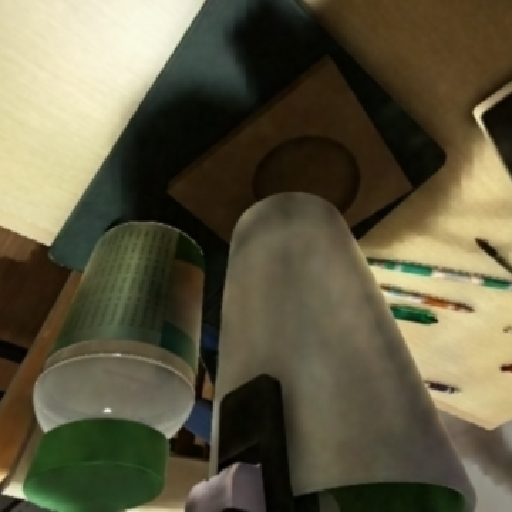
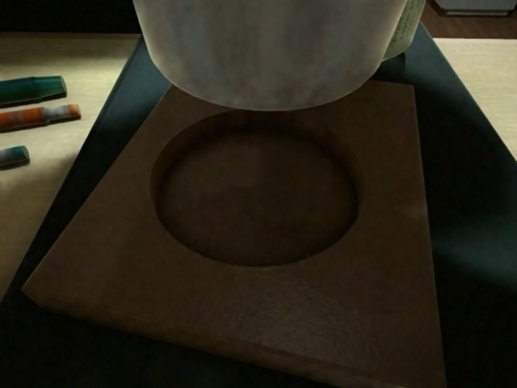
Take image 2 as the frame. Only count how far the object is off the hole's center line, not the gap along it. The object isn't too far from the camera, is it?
Yes, it is.
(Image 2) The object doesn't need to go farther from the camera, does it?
No, it doesn't.
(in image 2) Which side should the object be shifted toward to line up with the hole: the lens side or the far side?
the lens side
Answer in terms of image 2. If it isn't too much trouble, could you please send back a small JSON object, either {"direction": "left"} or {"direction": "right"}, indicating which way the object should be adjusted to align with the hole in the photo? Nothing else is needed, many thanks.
{"direction": "left"}
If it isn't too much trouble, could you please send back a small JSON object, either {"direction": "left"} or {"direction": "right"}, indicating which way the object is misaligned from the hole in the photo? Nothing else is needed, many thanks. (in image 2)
{"direction": "right"}
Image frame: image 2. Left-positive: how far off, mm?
-1.7 mm
